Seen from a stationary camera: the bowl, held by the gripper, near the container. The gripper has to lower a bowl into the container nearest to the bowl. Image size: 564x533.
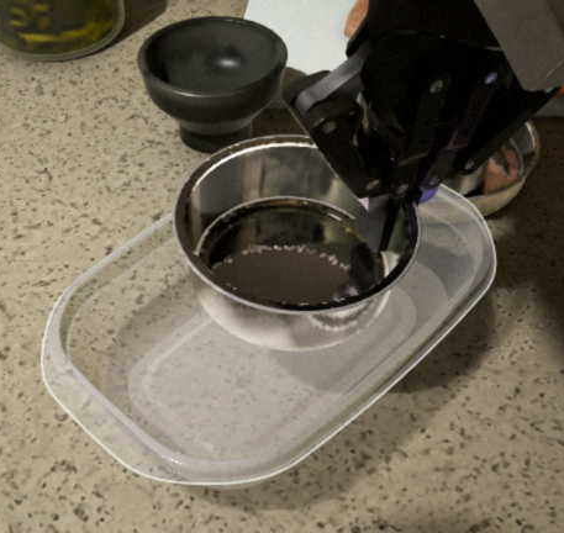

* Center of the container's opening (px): (277, 277)
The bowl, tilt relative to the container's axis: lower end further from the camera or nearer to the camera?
Further
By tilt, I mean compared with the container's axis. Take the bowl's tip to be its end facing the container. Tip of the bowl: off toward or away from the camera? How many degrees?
Away, 6°
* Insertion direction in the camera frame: [0.04, 0.71, 0.70]
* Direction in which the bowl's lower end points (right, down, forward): [0.00, 0.63, 0.77]
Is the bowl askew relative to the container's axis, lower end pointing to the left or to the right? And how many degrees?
Left, 3°
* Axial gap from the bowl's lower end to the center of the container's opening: 8.2 mm
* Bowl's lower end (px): (289, 274)
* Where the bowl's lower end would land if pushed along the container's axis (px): (288, 286)
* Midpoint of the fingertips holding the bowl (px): (377, 236)
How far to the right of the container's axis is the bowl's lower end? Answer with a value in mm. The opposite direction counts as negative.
5.8
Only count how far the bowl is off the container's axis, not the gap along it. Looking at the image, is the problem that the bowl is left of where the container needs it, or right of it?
It's right of it.
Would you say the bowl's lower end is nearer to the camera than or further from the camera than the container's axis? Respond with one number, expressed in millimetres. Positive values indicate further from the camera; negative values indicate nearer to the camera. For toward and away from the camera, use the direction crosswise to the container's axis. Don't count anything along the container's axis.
-6.3
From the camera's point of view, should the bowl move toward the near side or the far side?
Toward the far side.
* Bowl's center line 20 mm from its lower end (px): (292, 248)
